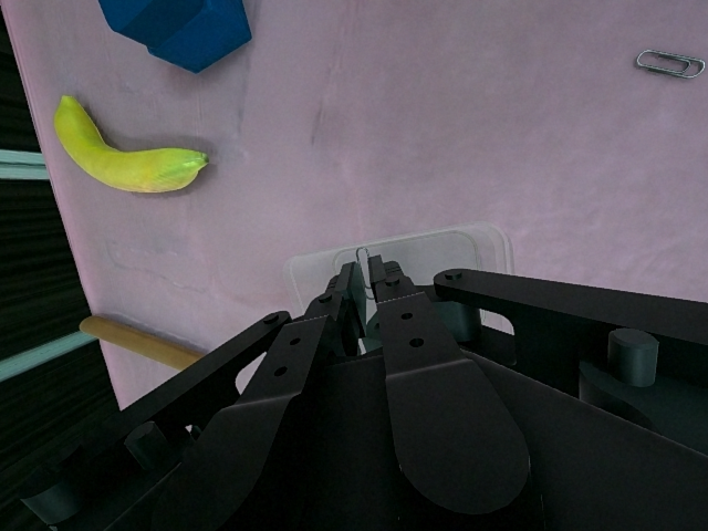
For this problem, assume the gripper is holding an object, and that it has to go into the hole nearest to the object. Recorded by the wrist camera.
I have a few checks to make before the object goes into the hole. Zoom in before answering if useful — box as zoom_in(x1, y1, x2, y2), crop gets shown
zoom_in(330, 230, 450, 350)
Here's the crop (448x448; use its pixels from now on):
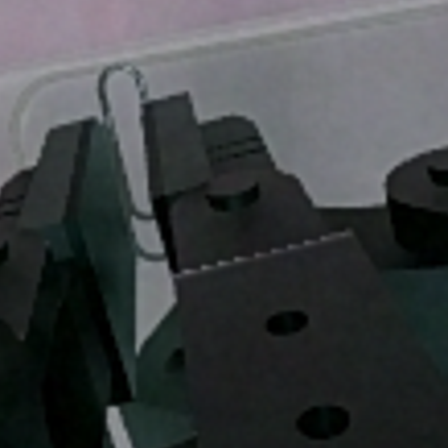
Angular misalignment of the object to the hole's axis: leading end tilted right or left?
Left
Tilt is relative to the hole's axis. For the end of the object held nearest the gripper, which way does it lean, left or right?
right
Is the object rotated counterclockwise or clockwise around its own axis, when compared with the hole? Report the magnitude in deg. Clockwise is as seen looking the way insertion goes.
Unclear from this view: somewhere between 8 degrees counterclockwise and 42 degrees counterclockwise. A closer look or another angle would help.
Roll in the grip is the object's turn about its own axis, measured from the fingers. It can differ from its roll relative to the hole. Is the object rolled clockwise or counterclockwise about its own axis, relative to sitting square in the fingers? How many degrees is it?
Unclear from this view: somewhere between 5 degrees counterclockwise and 39 degrees counterclockwise. A closer look or another angle would help.
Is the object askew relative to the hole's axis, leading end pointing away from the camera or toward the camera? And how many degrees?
Toward, 12 degrees
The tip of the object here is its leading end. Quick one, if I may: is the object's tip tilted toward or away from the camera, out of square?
Toward
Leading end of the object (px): [162, 261]
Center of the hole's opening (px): [210, 355]
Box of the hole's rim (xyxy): [164, 338, 256, 372]
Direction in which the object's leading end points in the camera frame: [0.25, 0.97, -0.01]
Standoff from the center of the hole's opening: 16.5 mm
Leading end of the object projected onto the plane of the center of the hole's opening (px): [198, 364]
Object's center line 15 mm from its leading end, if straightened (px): [128, 162]
